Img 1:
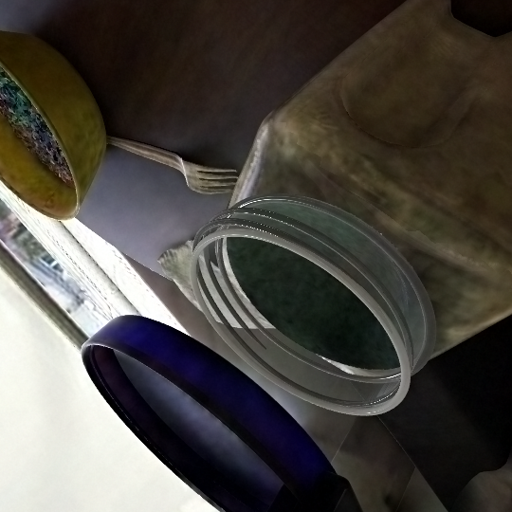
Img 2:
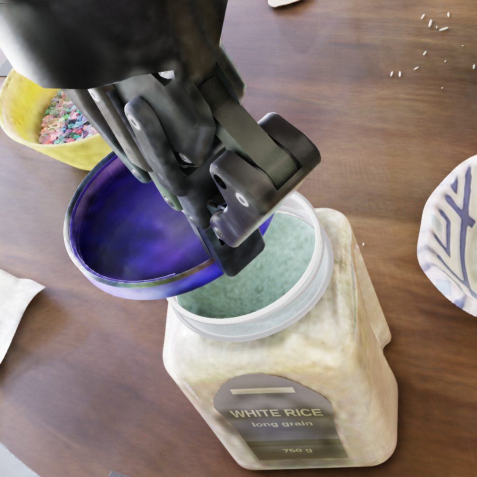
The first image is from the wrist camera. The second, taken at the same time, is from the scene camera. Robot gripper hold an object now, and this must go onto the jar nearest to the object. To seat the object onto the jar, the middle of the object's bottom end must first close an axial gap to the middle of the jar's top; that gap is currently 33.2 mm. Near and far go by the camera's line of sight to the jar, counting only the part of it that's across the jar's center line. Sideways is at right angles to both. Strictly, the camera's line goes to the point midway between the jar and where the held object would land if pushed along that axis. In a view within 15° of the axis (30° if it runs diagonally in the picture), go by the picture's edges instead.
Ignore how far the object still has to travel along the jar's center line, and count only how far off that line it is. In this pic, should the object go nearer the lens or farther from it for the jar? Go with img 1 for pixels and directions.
Nearer
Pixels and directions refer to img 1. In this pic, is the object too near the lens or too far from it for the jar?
Too far
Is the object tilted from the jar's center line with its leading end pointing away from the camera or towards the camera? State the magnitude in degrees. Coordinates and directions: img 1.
0°
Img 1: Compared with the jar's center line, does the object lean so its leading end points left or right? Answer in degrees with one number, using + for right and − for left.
1
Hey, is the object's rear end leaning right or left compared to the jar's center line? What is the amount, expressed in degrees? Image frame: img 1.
left, 1°
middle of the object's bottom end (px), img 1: (217, 423)
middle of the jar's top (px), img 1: (284, 332)
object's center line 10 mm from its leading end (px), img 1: (198, 447)
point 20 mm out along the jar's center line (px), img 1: (251, 376)
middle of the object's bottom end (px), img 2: (175, 213)
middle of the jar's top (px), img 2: (236, 249)
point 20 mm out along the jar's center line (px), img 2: (223, 224)
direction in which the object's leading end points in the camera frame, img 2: [0.32, 0.62, 0.72]
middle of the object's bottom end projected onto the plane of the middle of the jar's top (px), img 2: (201, 255)
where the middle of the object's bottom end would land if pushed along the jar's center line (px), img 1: (270, 352)
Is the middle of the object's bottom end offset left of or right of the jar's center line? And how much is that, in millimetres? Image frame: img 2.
left, 16.7 mm
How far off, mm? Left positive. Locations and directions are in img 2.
16.7 mm
